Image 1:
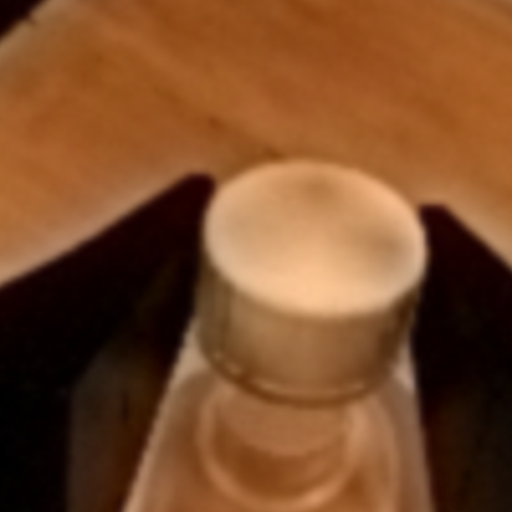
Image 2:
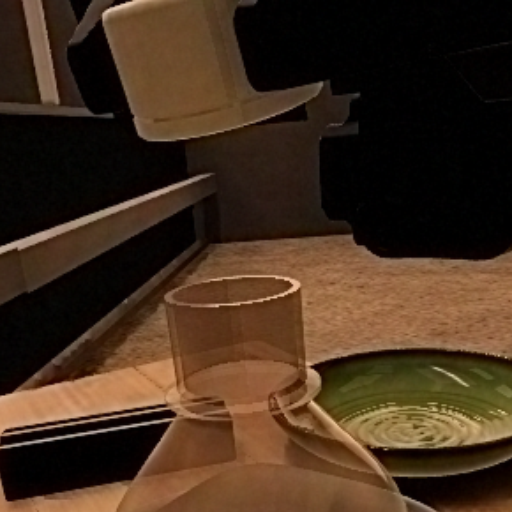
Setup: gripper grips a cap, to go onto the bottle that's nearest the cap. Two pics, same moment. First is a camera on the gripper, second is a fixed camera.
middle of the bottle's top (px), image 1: [286, 386]
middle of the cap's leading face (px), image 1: [300, 324]
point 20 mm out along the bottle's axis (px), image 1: [296, 329]
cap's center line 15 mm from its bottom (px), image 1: [312, 251]
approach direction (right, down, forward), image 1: [-0.07, 0.62, 0.78]
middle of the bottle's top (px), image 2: [232, 289]
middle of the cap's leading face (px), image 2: [230, 110]
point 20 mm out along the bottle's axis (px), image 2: [220, 173]
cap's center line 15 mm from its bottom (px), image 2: [205, 12]
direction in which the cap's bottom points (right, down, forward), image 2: [0.23, 0.81, 0.54]
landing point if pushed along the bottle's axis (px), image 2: [247, 284]
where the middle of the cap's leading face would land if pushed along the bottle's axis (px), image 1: [284, 411]

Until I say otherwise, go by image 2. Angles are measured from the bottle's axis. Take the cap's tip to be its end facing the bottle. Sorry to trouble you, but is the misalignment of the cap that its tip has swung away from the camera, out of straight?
Yes

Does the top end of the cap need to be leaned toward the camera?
No

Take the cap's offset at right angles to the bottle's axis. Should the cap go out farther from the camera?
No

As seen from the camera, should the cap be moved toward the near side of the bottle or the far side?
near

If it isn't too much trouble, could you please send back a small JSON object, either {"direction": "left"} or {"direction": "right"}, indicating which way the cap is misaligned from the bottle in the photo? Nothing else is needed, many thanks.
{"direction": "right"}
